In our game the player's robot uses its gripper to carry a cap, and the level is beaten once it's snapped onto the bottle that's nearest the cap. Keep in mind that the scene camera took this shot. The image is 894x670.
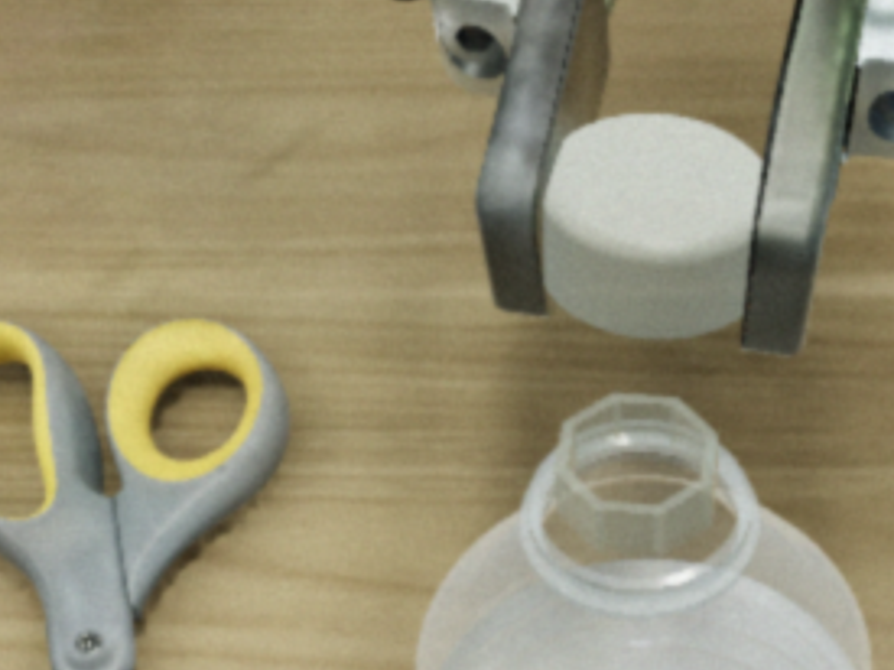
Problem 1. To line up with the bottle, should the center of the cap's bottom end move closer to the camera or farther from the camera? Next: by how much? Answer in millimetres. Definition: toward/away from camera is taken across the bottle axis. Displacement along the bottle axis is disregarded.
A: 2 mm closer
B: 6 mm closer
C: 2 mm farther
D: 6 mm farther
B

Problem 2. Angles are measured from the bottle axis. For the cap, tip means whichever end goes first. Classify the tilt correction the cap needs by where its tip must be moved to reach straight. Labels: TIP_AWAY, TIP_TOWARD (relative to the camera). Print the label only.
TIP_AWAY

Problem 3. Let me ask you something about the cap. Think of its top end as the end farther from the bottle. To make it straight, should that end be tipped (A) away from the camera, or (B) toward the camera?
B

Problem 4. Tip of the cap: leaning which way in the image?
Left

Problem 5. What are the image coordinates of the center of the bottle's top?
[636, 452]

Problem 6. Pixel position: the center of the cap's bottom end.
[653, 264]

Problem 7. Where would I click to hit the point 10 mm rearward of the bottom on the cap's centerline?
[656, 187]

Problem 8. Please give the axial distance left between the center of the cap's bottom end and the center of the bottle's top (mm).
24 mm

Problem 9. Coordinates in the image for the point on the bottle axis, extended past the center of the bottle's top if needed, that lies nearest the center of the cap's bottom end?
[632, 302]

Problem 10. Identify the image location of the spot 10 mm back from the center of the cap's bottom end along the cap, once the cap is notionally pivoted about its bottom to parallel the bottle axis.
[652, 192]

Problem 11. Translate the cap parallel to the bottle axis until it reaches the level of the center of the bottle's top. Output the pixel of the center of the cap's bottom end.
[656, 415]
